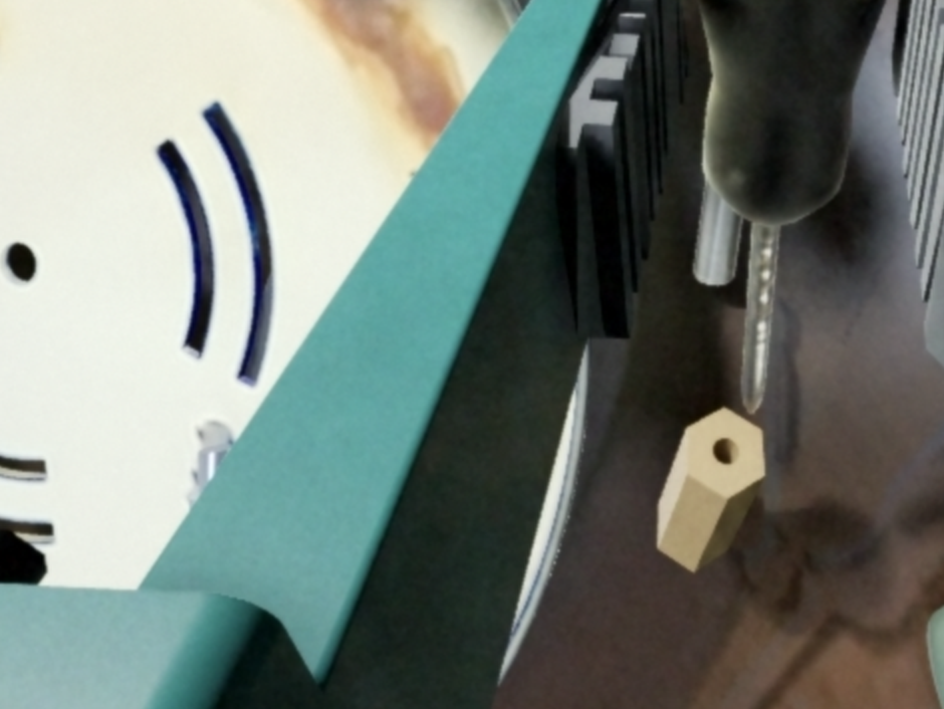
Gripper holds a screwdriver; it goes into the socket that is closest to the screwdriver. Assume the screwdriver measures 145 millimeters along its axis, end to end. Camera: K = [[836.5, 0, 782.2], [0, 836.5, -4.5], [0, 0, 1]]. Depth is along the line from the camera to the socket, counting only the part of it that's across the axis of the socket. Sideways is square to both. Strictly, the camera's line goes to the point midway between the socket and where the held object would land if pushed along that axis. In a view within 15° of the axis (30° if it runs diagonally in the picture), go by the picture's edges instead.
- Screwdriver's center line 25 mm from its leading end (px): (760, 324)
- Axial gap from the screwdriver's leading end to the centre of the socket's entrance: 1.11 cm
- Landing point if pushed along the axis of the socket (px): (737, 440)
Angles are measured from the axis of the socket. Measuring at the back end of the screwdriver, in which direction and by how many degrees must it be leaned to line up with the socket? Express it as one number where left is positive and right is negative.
-9.9°
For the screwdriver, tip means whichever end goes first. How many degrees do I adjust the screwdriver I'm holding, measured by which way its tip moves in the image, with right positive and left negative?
-9.9°
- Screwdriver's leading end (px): (750, 410)
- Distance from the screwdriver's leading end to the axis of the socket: 0.31 cm
